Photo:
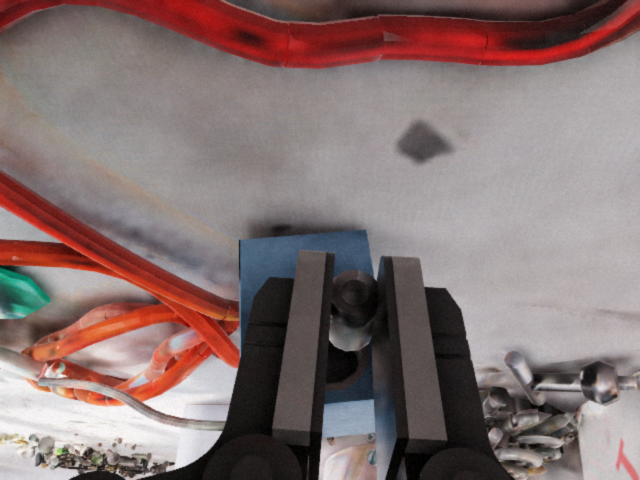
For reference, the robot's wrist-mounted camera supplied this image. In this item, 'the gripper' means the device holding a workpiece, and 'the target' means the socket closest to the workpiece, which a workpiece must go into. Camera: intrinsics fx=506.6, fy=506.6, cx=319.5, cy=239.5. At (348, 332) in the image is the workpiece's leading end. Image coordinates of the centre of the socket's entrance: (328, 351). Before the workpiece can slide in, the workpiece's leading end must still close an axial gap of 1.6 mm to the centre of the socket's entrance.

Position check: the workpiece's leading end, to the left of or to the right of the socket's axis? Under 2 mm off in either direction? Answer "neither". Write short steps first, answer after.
Leading end at (348, 332), socket at (328, 351)
Gap along the axis ≈ 1.6 mm
Pushed straight in, it lands at (348, 335)
Its miss has a component of 18.6 px to the right
Scale that way ≈ 4.55 px/mm
Offset = 18.6 / 4.55 = 4.1 mm
=> right

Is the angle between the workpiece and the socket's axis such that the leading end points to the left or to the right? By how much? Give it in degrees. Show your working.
Leading end at (348, 332)
10 mm back along its center line: (352, 310)
If it were straight, that would be at (350, 313)
The difference has a component of 1.4 px to the right
At about 4.93 px/mm, that's 1.4 / 4.93 = 0.3 mm
Its rear end leans asin(0.3 / 10) = 2° that way, so its leading end points to the left
=> 2° left

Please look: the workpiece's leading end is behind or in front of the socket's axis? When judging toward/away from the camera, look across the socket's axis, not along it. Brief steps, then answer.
Leading end at (348, 332), socket at (328, 351)
Gap along the axis ≈ 1.6 mm
Pushed straight in, it lands at (348, 335)
Its miss has a component of 17.7 px away from the viewer
Scale that way ≈ 4.31 px/mm
Offset = 17.7 / 4.31 = 4.1 mm
=> behind

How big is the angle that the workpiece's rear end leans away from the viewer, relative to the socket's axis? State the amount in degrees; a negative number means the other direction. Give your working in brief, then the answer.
If it were straight, the workpiece would be seen about 23° from end-on
It's seen about 27° from end-on
Its rear end leans 27 - 23 = 4° away from the viewer, so its leading end points toward the viewer
=> 4

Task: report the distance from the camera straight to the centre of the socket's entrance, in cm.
11.3 cm
